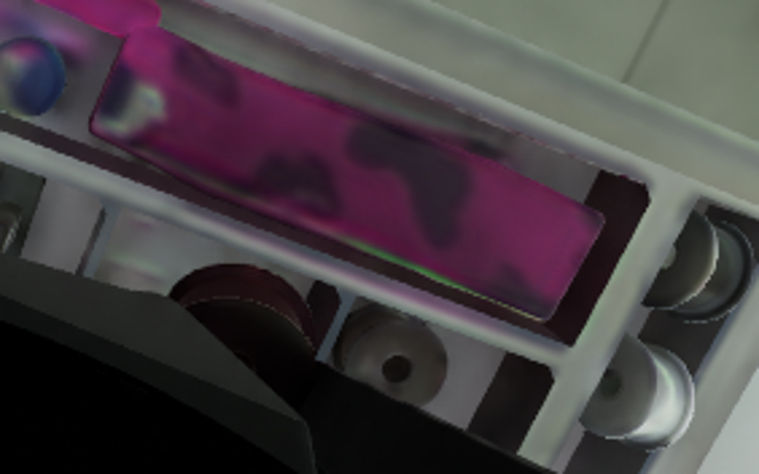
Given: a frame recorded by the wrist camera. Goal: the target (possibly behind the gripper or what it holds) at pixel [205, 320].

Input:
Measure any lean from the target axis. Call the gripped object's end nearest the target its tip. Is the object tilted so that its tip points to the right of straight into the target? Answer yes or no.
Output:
yes

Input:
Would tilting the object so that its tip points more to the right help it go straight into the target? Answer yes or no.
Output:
no

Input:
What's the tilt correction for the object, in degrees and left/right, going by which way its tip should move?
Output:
15.0° left

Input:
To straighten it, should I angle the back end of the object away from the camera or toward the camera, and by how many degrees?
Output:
Toward the camera, 6.9 degrees

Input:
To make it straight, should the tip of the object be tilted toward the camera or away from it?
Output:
The tip should be tilted 6.9° away from the camera.

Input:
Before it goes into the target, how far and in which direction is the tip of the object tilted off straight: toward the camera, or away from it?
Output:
6.9° toward the camera

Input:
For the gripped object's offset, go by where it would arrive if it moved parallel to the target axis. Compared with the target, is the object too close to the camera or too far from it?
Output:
Too close

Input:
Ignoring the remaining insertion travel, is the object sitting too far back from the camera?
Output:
No.

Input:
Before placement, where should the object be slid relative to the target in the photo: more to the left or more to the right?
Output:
It should be slid more to the left.

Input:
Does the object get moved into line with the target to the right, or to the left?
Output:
left
